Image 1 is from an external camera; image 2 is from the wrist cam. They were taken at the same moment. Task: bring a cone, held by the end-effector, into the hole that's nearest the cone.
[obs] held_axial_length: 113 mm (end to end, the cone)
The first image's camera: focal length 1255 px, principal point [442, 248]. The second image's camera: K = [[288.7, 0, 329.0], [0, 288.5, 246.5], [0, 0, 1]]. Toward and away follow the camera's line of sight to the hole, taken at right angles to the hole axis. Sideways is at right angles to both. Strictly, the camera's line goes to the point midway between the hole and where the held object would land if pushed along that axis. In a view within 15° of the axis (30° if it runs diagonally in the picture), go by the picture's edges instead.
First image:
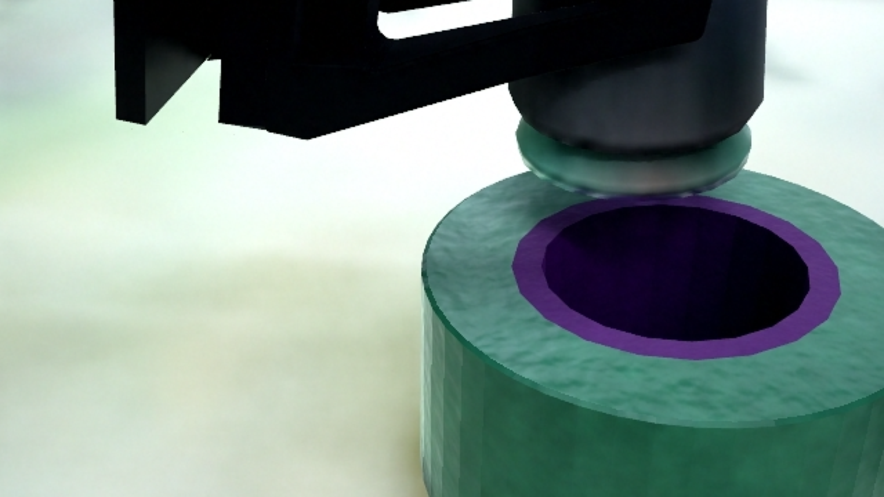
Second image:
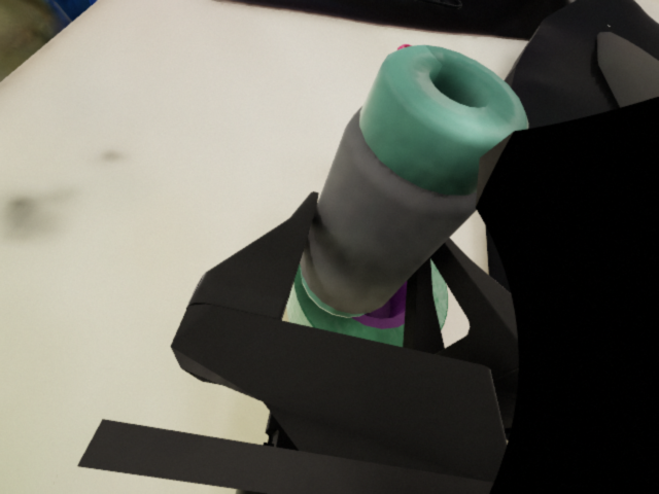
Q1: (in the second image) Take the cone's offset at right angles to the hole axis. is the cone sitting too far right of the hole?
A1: no

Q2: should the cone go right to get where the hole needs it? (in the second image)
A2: yes

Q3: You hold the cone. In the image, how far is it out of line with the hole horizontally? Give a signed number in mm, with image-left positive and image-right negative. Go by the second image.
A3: +16 mm

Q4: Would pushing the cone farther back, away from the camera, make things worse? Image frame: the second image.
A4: No

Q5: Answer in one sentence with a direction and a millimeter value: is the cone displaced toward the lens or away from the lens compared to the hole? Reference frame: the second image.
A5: It is displaced 20 mm toward the lens.

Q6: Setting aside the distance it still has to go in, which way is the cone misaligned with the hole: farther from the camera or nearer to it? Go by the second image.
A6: Nearer
